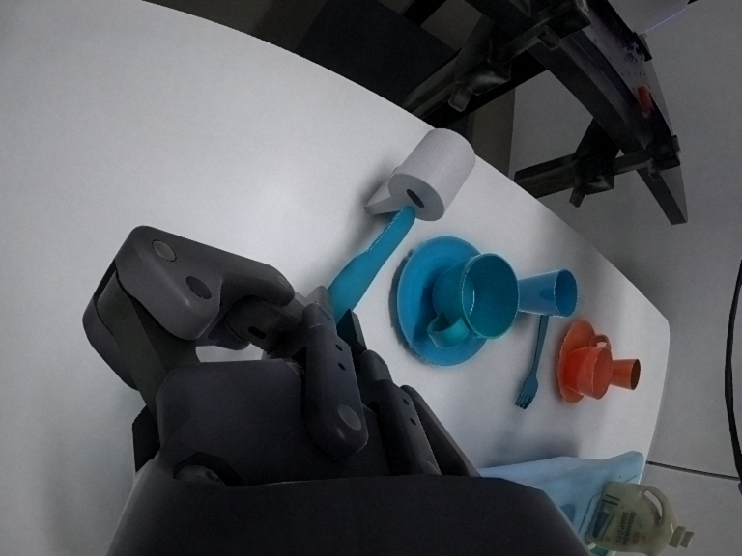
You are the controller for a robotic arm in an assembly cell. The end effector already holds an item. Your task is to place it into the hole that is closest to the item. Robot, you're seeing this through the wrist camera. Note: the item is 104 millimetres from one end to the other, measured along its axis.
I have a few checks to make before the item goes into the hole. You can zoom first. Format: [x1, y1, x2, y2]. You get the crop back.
[340, 180, 450, 290]
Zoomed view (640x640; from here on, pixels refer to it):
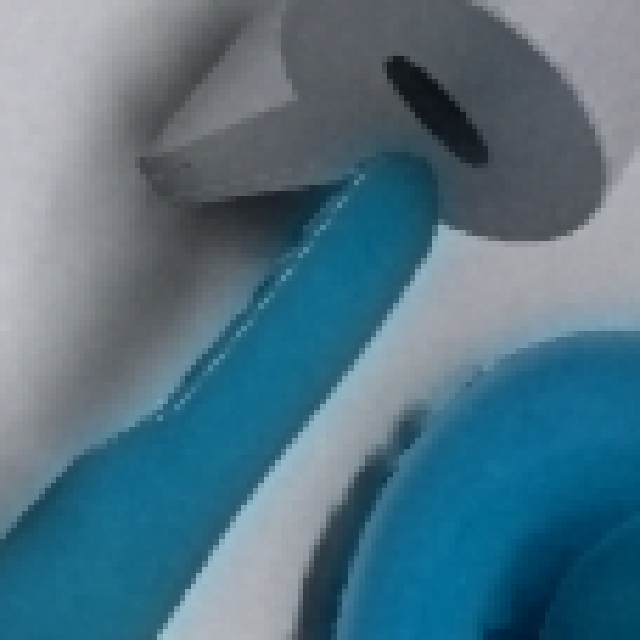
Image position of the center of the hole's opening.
[437, 112]
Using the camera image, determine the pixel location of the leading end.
[424, 167]
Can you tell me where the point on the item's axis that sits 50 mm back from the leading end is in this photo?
[166, 503]
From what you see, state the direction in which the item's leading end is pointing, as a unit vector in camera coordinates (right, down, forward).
[0.51, -0.69, 0.50]
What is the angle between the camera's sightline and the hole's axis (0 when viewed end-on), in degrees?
55.9°
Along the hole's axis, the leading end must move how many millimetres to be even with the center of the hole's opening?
2.1 mm
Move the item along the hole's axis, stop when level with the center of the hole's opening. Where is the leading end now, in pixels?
[434, 153]
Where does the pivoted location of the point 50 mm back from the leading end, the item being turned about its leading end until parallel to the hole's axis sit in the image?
[152, 551]
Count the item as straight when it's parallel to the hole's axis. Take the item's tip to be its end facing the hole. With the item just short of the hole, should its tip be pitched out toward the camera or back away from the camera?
Out toward the camera
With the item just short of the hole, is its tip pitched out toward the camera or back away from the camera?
Back away from the camera
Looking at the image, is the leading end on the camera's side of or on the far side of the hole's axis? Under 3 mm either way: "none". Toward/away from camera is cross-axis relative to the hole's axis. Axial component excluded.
far side
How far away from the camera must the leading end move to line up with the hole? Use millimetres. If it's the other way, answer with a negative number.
-6.5
